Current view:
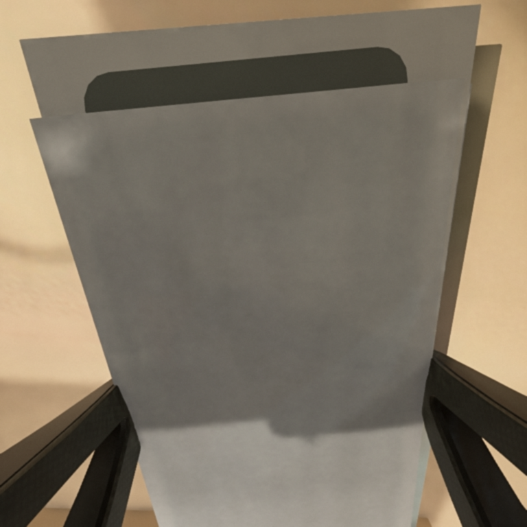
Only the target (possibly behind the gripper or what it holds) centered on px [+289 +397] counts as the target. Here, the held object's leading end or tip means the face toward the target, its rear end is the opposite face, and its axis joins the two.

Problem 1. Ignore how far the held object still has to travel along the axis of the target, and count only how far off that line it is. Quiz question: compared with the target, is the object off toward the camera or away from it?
Toward it
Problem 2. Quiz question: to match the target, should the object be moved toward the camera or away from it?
Away from it
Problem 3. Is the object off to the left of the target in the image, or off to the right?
It's off to the left.
